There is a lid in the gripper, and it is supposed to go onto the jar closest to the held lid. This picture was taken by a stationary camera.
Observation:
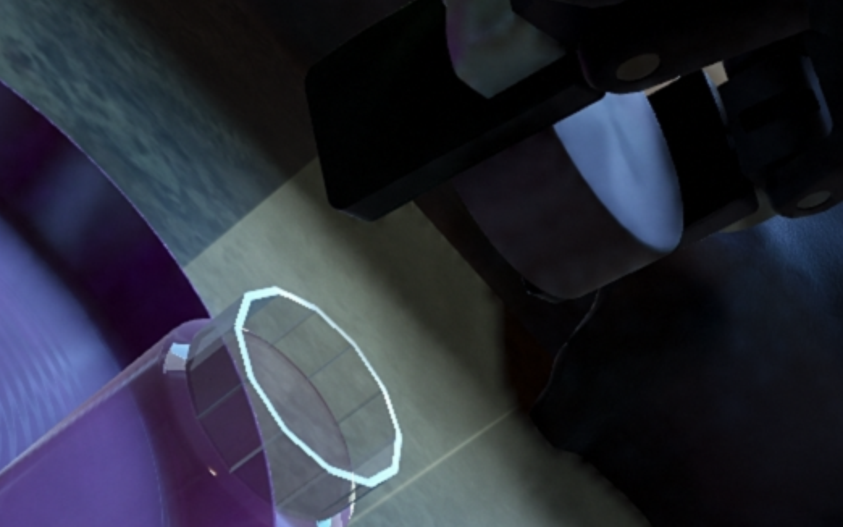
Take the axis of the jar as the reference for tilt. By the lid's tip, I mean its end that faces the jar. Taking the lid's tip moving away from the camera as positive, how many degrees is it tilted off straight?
7°
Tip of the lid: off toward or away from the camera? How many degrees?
Away, 7°
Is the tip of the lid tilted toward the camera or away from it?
away
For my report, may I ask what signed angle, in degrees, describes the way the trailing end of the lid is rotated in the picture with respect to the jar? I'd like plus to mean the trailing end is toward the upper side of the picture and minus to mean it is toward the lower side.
-9°
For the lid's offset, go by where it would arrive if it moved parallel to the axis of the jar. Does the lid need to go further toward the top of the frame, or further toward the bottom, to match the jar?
Further toward the bottom
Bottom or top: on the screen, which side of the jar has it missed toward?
top
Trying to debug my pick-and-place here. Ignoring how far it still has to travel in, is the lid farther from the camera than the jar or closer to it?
Closer
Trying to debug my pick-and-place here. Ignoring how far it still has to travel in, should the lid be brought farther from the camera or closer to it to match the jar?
Farther
